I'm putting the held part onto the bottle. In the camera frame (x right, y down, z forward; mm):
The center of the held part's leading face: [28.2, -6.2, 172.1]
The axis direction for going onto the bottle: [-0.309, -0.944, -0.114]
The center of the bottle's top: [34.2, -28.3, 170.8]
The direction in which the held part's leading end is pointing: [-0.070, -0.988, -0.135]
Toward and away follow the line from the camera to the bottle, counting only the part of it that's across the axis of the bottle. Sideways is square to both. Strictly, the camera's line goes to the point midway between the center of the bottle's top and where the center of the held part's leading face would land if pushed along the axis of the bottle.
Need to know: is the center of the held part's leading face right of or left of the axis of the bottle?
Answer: Left

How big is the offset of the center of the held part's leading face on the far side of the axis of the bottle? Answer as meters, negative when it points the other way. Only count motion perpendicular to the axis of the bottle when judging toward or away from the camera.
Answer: -0.003

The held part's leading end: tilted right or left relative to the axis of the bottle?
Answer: Right
